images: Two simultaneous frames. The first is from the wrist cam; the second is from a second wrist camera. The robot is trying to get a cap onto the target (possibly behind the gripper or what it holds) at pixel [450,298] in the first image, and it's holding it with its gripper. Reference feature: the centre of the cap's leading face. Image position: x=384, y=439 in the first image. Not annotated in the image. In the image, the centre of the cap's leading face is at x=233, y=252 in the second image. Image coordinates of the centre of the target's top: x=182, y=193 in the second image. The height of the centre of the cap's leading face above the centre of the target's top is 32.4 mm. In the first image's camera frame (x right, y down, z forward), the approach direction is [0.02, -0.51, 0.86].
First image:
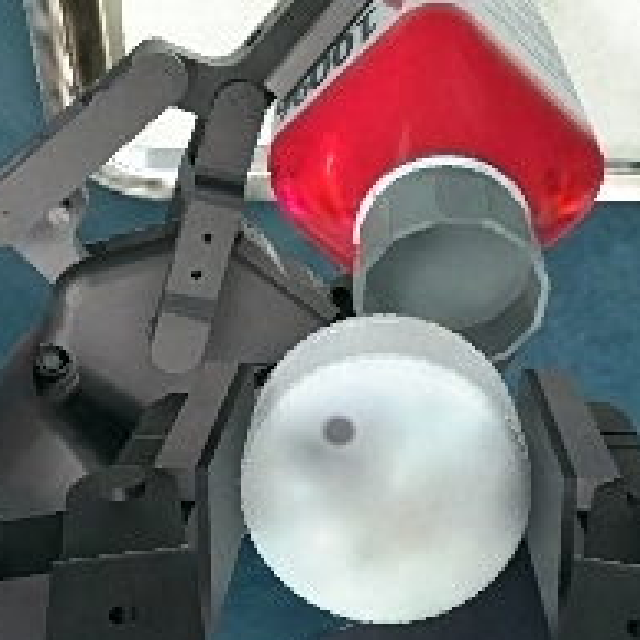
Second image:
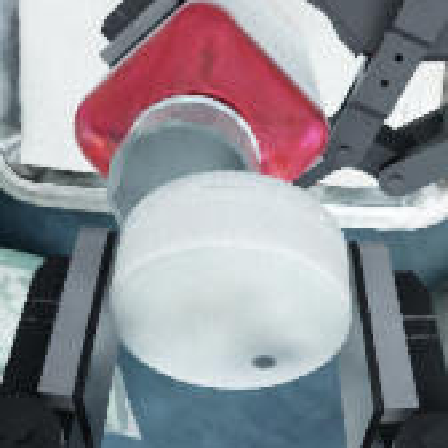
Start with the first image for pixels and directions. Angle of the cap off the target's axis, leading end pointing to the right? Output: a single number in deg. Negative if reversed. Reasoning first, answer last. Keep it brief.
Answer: Leading end at x=384, y=439
10 mm back along its center line: x=385, y=469
If it were straight, that would be at x=385, y=489
The difference has a component of 1.2 px to the right
At about 6.89 px/mm, that's 1.2 / 6.89 = 0.2 mm
Its back end leans asin(0.2 / 10) = 1° that way, so its leading end points to the left
Answer: -1

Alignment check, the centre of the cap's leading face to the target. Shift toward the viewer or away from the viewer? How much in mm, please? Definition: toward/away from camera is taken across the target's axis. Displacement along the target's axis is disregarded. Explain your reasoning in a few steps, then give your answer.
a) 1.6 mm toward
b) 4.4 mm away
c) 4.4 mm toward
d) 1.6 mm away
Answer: The first image: leading end at x=384, y=439, target at x=450, y=298
The second image: leading end at x=233, y=252, target at x=182, y=193
Let g be the gap along the axis, d the offset away from the first image's camera, and s the offset to the right in the first image
s ≈ -12.5 mm
In the first image it looks 20.4 mm out along the axis: 0.61 g + 0.79 d + 0.04 s = 20.4
In the second image it looks 8.3 mm out along the axis: 0.4 g - 0.88 d + 0.25 s = 8.3
Solving: g = 32.2 mm, d = 1.6 mm
Answer: a

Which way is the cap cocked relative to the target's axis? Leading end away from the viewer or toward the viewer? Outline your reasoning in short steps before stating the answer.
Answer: If it were straight, the cap would be seen about 45° from end-on
It's seen about 25° from end-on
Its back end leans 45 - 25 = 20° toward the viewer, so its leading end points away from the viewer
Answer: Away

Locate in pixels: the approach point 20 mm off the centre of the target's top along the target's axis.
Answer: x=459, y=372

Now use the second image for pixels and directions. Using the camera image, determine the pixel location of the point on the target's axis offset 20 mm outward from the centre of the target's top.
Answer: x=172, y=231

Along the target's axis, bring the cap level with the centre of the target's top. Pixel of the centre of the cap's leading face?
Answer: x=237, y=187

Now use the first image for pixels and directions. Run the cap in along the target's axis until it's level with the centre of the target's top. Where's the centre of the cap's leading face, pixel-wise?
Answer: x=382, y=309

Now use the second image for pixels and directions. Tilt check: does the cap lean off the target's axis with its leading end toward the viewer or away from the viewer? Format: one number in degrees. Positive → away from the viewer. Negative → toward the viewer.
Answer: -20

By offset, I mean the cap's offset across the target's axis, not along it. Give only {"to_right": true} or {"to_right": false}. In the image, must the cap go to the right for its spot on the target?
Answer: {"to_right": false}
